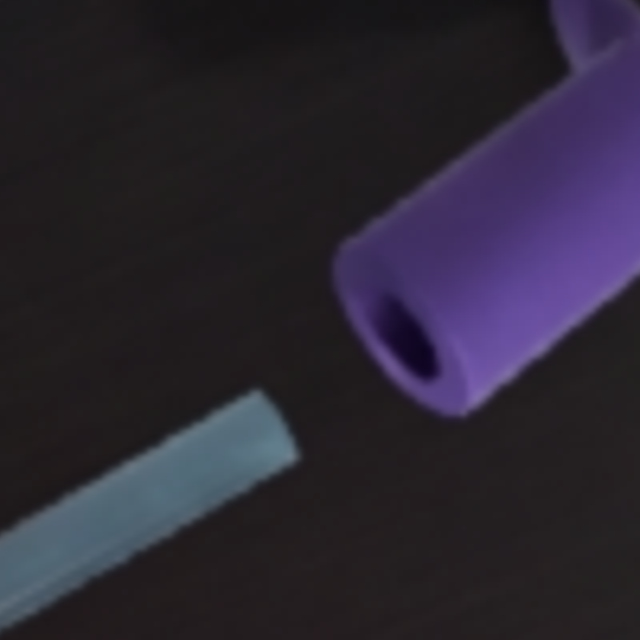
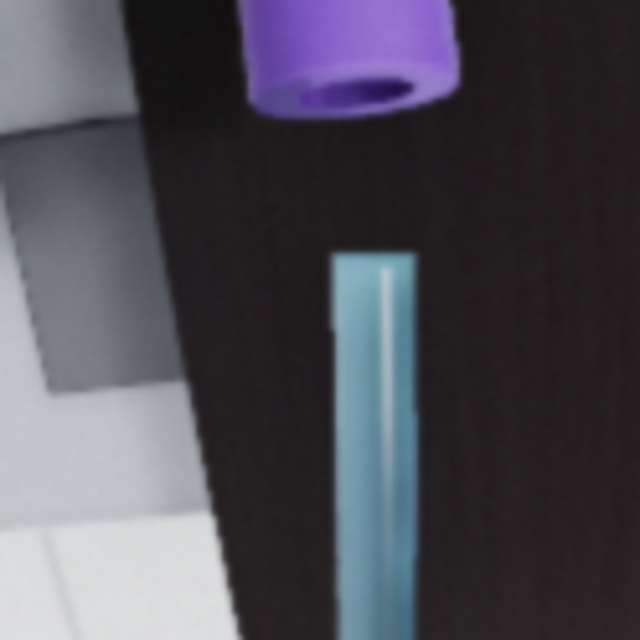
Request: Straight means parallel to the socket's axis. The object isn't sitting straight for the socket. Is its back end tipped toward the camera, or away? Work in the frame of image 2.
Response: Away
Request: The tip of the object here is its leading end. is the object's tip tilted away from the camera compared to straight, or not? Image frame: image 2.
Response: no
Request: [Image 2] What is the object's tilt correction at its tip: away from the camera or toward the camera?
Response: The tip needs 3.7° away from the camera.
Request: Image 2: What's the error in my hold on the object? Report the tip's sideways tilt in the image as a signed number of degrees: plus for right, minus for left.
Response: 5.9°
